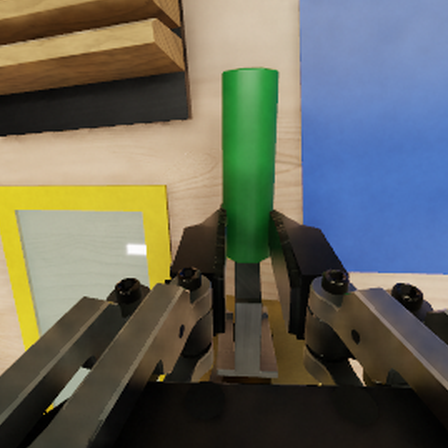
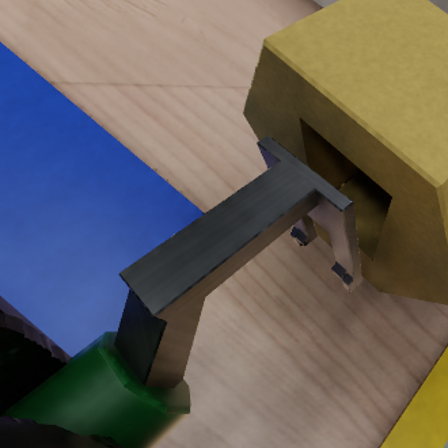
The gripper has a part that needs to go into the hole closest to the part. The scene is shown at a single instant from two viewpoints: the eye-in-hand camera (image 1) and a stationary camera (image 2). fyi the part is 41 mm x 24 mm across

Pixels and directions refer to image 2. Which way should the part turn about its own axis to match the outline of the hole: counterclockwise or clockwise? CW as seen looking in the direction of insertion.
clockwise
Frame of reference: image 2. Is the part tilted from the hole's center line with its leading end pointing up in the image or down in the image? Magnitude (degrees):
down, 1°
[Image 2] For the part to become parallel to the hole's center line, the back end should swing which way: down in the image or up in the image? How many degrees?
down, 1°
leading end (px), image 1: [244, 340]
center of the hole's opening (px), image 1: [244, 353]
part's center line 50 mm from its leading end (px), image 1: [246, 238]
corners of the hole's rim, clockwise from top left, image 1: [225, 321], [273, 328], [270, 396], [207, 384]
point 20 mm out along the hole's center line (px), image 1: [245, 314]
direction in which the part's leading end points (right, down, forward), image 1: [0.01, 0.97, 0.26]
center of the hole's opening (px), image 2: [343, 203]
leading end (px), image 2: [324, 220]
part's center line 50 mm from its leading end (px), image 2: [113, 401]
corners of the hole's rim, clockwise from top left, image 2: [299, 116], [392, 196], [372, 260], [315, 207]
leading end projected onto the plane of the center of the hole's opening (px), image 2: [343, 203]
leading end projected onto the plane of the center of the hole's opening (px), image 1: [244, 352]
